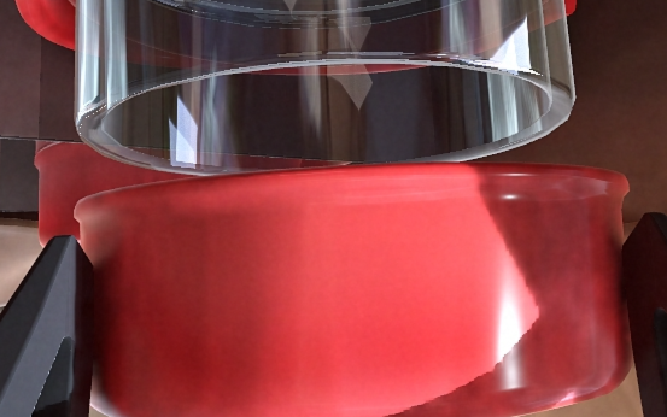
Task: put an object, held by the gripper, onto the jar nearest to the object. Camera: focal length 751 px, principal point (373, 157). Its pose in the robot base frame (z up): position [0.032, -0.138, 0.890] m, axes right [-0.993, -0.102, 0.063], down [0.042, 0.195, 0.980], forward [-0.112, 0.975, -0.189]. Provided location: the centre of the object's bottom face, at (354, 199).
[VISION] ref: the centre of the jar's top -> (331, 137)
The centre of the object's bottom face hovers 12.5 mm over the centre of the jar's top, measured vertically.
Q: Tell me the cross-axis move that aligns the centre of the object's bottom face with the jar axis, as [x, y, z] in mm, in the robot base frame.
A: [4.5, -4.7, 0.0]

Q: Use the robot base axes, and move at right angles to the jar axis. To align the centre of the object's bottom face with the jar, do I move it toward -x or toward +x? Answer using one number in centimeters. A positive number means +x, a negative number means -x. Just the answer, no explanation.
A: +0.4

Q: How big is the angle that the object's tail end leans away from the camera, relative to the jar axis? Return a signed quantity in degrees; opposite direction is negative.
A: +3

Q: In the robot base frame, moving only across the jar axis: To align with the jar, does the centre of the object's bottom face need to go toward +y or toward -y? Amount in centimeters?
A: 0.5 cm -y

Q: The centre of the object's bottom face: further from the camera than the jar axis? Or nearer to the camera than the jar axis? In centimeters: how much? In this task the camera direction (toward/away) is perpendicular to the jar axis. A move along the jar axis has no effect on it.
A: 0.5 cm further

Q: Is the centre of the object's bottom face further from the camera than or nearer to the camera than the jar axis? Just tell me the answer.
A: further

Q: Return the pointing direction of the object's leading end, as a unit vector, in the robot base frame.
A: [-0.01, -0.05, -1.00]

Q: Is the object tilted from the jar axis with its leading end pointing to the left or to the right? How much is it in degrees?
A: 1° right

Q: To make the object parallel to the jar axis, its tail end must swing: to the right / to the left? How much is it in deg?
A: 1° right

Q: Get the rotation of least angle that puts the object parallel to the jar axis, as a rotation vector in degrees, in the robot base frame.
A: [3, 0, 0]

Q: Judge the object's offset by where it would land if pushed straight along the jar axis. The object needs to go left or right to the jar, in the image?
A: Left

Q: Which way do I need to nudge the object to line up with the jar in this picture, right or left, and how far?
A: Left, 4 mm
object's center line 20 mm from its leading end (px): (359, 295)
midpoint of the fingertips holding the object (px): (365, 240)
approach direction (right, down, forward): [-0.06, -0.98, 0.19]
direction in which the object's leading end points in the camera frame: [-0.05, -0.99, 0.14]
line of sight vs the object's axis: 85°
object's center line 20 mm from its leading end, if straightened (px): (360, 295)
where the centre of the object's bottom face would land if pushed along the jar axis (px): (351, 141)
